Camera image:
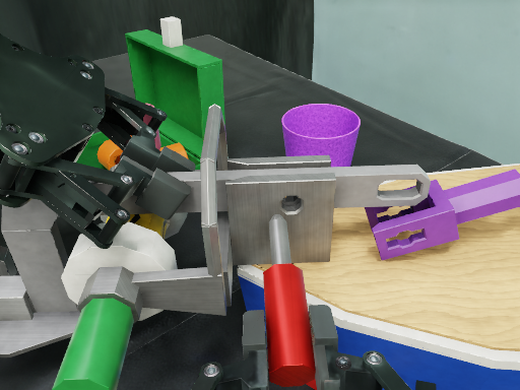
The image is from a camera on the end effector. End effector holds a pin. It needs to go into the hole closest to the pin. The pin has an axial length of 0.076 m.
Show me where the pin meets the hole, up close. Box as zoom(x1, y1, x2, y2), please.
zoom(210, 180, 320, 290)
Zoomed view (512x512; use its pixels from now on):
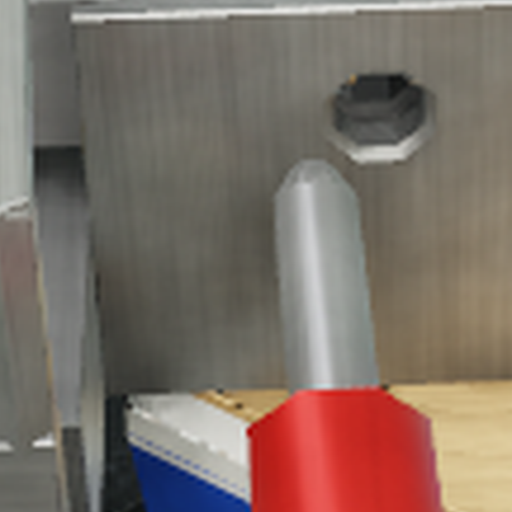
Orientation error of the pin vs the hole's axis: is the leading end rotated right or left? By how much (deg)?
Left, 1 degree
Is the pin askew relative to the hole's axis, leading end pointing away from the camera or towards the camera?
Towards
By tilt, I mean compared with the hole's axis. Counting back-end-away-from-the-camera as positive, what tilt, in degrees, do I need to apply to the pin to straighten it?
-8 degrees
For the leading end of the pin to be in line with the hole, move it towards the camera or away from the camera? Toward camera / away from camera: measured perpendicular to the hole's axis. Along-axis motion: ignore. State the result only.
Towards
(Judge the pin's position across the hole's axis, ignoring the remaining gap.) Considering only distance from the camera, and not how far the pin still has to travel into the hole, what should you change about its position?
Move it closer to the camera
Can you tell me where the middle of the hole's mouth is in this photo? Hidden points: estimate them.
(381, 116)
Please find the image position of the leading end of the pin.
(312, 172)
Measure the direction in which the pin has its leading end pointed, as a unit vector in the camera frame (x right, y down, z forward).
[-0.04, -0.69, 0.73]
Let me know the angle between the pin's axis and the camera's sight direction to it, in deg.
46 degrees
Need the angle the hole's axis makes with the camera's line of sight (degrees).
37 degrees
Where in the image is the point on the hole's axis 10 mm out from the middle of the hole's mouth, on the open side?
(388, 178)
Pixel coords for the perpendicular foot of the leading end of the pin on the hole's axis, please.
(384, 145)
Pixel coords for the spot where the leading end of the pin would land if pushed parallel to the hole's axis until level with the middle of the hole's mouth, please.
(309, 143)
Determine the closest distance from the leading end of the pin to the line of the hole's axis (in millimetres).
7.8 mm
